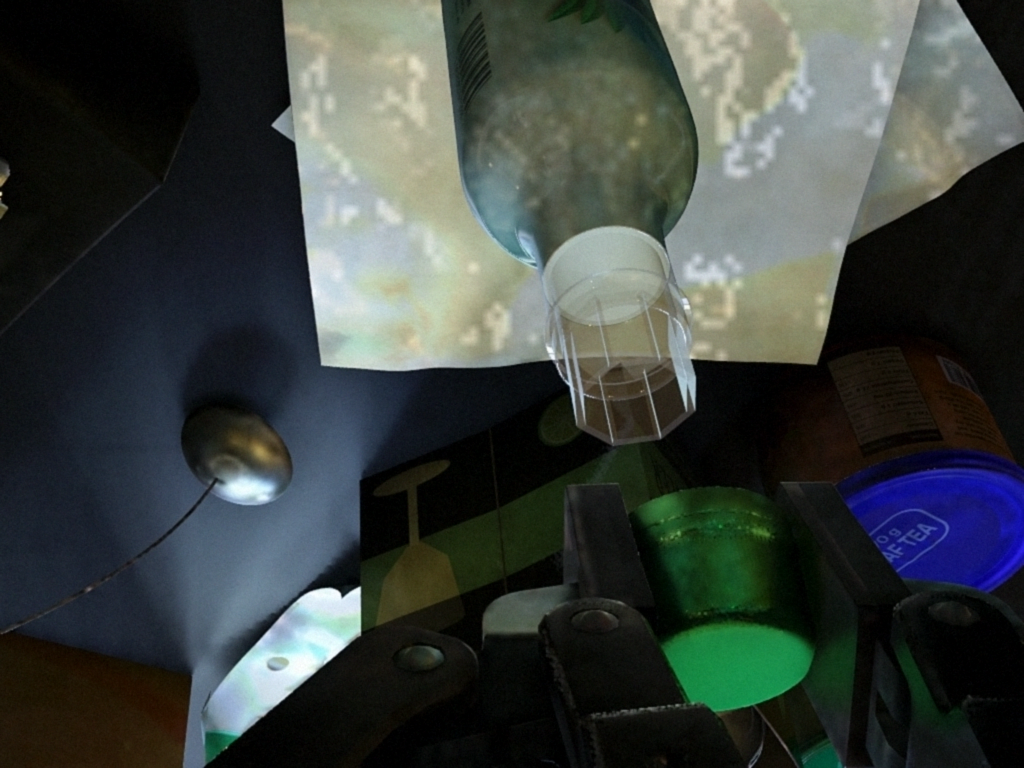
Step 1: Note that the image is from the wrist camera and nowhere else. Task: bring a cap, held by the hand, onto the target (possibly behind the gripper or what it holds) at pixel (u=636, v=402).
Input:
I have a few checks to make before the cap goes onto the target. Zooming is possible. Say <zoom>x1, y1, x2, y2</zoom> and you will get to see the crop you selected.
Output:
<zoom>424, 140, 1024, 740</zoom>
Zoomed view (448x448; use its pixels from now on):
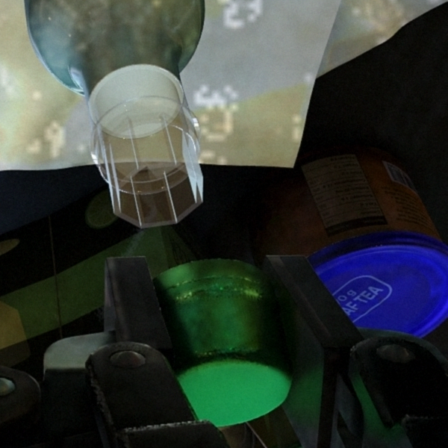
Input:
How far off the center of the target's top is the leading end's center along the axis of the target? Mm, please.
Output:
34 mm
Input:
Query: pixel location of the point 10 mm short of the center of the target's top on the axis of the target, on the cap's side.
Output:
x=166, y=229
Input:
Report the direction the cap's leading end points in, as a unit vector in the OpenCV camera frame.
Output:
[-0.06, -0.74, 0.67]
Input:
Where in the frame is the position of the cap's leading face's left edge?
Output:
x=137, y=311
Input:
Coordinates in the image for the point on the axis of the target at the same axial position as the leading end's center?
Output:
x=188, y=324
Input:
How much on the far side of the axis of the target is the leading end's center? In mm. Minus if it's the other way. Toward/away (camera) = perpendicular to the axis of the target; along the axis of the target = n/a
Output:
-7
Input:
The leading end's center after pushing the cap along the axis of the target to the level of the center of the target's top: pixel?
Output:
x=172, y=170
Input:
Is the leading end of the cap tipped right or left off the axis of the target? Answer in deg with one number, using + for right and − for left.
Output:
3
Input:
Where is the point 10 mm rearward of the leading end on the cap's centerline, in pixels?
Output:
x=213, y=346
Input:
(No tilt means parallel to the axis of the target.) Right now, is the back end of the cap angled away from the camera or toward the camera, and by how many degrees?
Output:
Away from the camera, 3 degrees
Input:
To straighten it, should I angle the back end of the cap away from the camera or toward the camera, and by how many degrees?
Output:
Toward the camera, 3 degrees
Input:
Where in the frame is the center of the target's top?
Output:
x=158, y=195
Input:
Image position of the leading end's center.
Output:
x=204, y=299
